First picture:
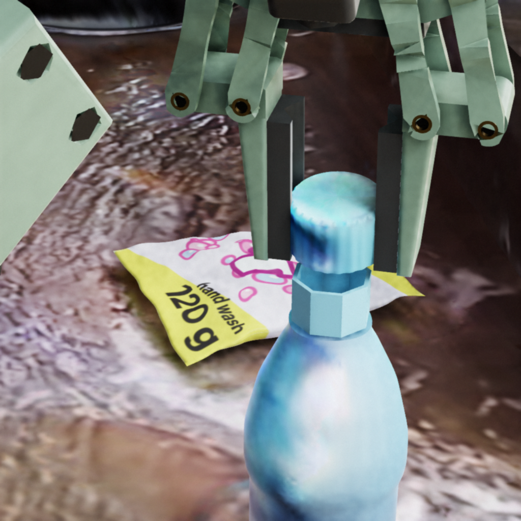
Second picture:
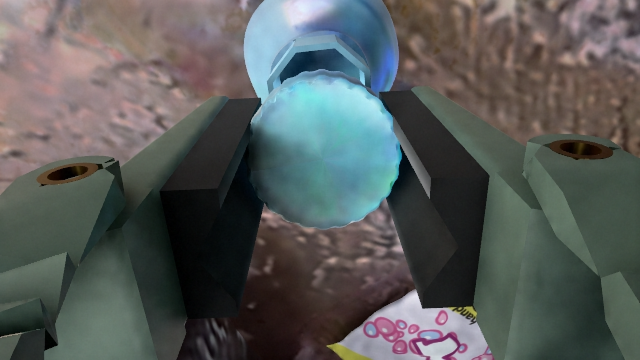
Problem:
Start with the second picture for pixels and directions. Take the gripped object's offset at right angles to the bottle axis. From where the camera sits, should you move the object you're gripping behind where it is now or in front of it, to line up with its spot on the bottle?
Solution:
In front

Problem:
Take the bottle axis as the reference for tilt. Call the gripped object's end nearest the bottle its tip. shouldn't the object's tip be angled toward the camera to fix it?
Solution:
yes

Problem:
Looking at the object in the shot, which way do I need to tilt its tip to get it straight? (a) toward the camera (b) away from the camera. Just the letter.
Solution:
a

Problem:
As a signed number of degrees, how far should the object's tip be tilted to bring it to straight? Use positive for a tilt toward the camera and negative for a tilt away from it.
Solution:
+7°
